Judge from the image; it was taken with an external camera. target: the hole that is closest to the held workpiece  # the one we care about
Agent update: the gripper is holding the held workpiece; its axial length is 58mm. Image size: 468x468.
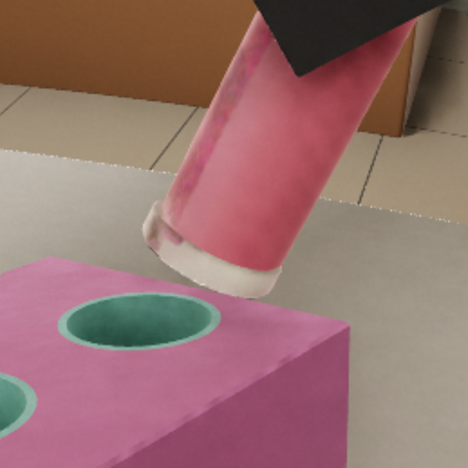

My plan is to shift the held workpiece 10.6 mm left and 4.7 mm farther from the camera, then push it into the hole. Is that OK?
No. Swing the held workpiece's back end 27° left and 7° farther from the camera, pivoting on its leading end. Then make that move, and slide it straight in.
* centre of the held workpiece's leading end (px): (205,259)
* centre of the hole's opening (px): (138,319)
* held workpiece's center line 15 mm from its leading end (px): (250,171)
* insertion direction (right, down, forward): [0.01, 0.92, 0.39]
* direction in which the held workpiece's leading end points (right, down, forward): [-0.45, 0.80, 0.39]
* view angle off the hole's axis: 70°
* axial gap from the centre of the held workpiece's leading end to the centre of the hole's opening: 10.5 mm
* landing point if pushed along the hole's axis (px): (208,325)
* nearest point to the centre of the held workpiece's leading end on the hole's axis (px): (134,254)
